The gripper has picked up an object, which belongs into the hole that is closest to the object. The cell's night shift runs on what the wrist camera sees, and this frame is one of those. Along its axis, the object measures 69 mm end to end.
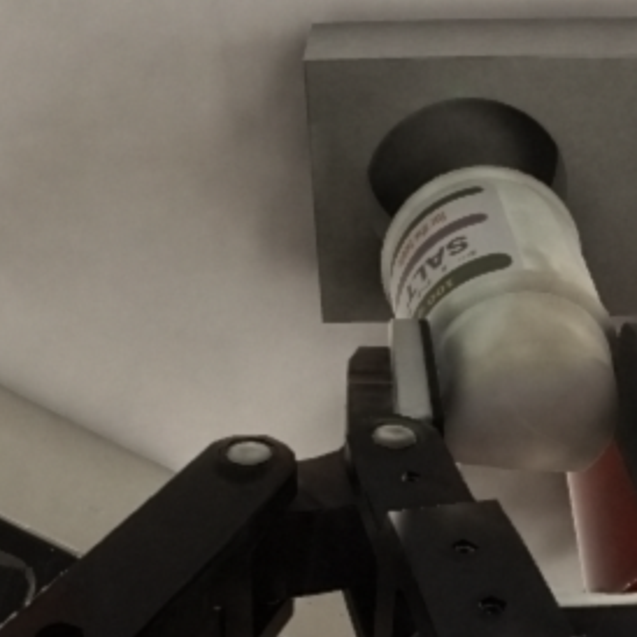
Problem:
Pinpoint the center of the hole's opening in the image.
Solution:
(466, 192)

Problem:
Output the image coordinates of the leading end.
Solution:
(480, 259)

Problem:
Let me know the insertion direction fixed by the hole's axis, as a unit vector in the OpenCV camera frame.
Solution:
[0.05, -0.45, 0.89]

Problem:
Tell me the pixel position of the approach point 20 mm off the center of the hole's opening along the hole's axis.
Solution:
(472, 239)

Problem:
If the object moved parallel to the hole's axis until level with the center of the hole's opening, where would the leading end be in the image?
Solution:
(478, 245)

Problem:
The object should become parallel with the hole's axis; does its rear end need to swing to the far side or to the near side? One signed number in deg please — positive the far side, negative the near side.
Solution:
+8

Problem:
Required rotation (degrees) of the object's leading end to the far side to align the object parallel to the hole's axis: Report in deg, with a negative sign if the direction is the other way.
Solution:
-8

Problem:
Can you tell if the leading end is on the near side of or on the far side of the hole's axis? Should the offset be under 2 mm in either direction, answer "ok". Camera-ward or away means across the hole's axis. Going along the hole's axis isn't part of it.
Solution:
Far side

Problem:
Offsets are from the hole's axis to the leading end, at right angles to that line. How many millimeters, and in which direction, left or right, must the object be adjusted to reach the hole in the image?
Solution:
1 mm, left

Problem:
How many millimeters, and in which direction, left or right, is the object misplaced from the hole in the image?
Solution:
1 mm, right

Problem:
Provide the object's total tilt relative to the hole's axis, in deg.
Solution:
9
